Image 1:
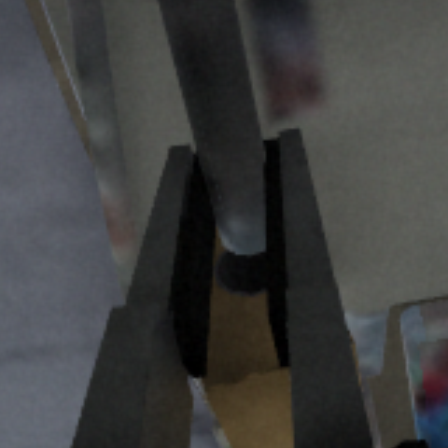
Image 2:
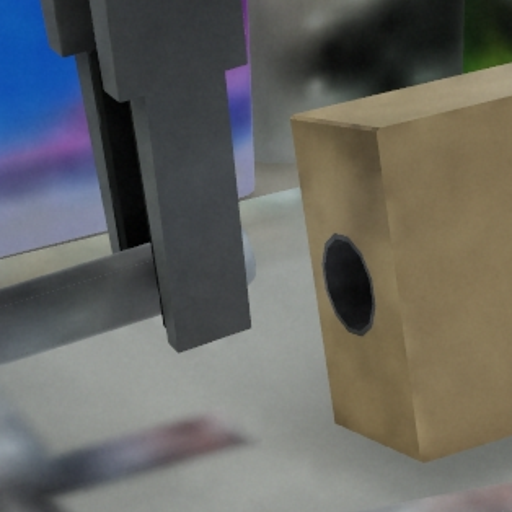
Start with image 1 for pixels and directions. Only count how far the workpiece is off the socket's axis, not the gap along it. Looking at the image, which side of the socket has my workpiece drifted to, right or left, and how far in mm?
Right, 1.2 mm
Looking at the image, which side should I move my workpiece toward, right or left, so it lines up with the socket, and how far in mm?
Left, 1.2 mm
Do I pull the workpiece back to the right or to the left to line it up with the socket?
left
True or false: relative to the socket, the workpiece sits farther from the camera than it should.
False
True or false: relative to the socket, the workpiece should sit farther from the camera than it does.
True
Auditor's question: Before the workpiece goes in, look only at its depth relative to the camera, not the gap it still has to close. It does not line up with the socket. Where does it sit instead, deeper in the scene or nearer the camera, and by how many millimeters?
Nearer the camera, 10.3 mm
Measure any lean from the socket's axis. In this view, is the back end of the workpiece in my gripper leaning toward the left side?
No
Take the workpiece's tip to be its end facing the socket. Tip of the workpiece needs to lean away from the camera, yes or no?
Yes
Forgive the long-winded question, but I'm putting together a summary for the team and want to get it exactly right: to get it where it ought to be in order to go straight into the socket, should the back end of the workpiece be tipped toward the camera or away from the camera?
Toward
